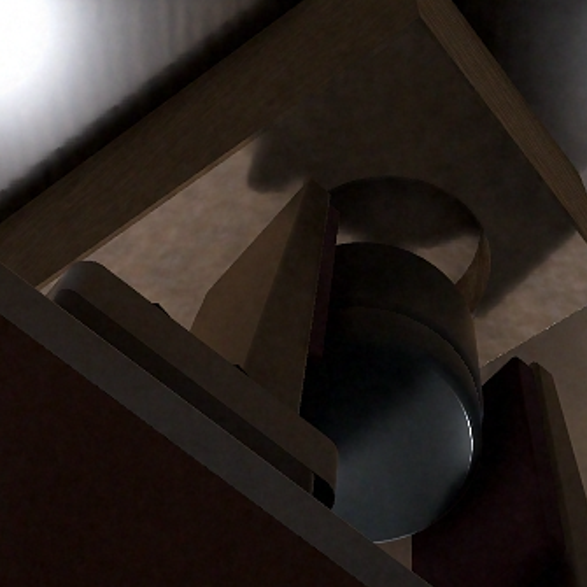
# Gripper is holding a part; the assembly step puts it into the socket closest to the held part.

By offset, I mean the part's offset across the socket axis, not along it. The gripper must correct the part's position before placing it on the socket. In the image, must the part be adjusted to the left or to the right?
To the right
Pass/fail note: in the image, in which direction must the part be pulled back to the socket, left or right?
Right
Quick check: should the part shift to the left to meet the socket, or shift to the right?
It should shift to the right.
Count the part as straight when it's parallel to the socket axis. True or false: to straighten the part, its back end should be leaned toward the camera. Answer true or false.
false
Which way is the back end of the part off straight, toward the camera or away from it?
Toward the camera, by 10°.
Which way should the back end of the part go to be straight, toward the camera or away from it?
Away from the camera, by 10°.
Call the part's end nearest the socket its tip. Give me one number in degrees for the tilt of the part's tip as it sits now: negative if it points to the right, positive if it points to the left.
-4°
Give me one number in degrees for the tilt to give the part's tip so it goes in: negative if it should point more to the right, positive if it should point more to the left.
+4°
